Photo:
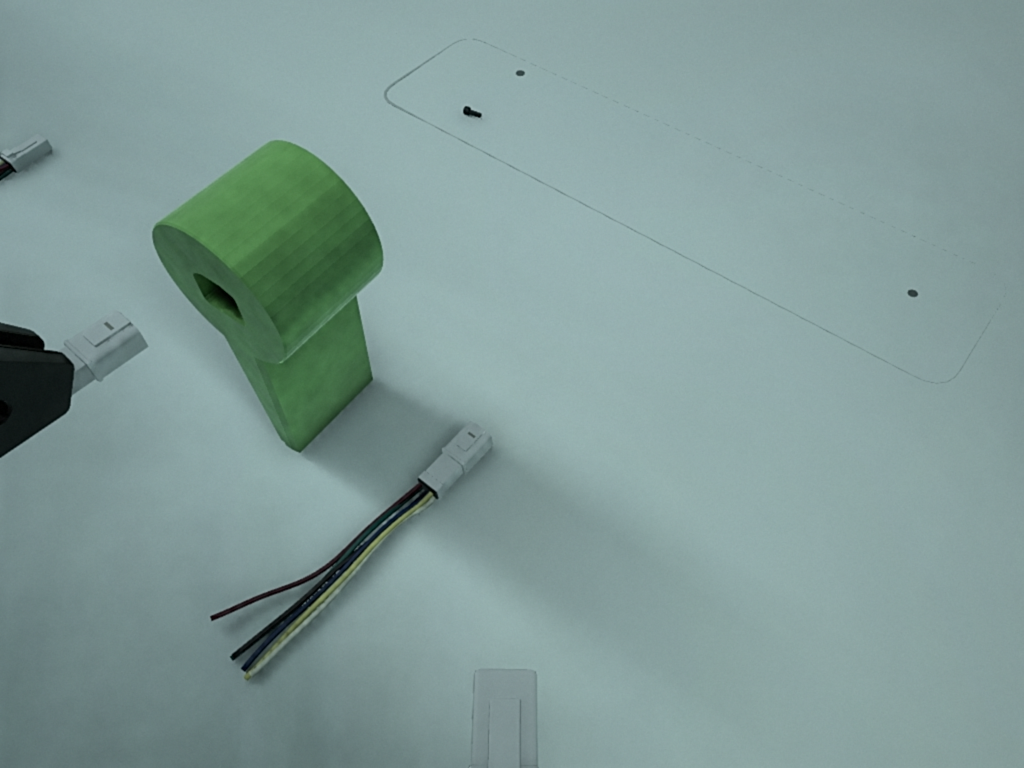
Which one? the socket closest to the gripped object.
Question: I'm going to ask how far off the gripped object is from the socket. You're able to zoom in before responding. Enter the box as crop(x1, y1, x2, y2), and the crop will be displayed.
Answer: crop(30, 140, 290, 400)
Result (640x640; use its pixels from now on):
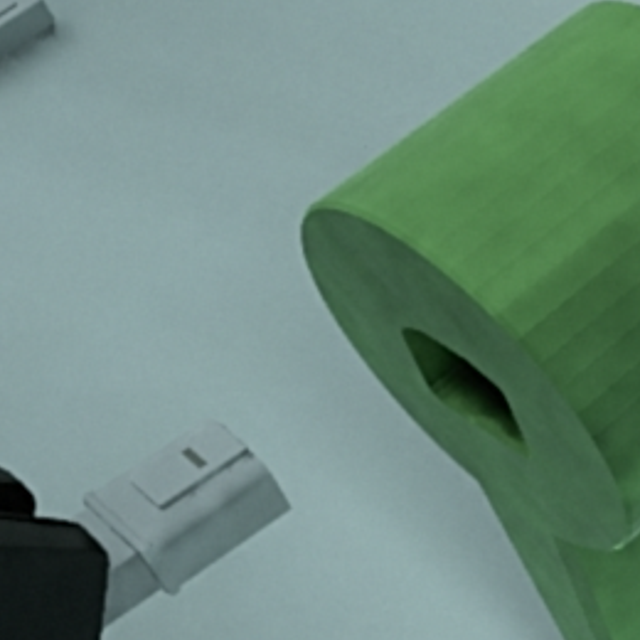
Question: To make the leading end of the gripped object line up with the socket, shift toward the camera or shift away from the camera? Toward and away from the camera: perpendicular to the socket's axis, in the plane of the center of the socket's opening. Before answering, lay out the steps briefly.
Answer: Leading end at [251, 459], socket at [463, 388]
Gap along the axis ≈ 20.1 mm
Pushed straight in, it lands at [405, 337]
Its miss has a component of 8.6 px away from the camera
Scale that way ≈ 2.82 px/mm
Offset = 8.6 / 2.82 = 3.0 mm
So: toward
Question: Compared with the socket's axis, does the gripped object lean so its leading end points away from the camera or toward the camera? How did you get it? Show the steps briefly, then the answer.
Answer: If it were straight, the gripped object would be seen about 78° from end-on
It's seen about 83° from end-on
Its back end leans 83 - 78 = 5° away from the camera, so its leading end points toward the camera
So: toward
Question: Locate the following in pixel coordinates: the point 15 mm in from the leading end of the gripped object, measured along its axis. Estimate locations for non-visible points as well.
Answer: [115, 547]
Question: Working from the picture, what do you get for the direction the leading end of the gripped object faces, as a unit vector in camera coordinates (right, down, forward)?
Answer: [0.68, -0.60, 0.42]
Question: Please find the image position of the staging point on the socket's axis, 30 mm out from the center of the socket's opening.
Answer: [233, 577]
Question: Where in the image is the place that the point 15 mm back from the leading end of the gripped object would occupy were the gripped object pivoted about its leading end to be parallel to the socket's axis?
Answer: [127, 557]
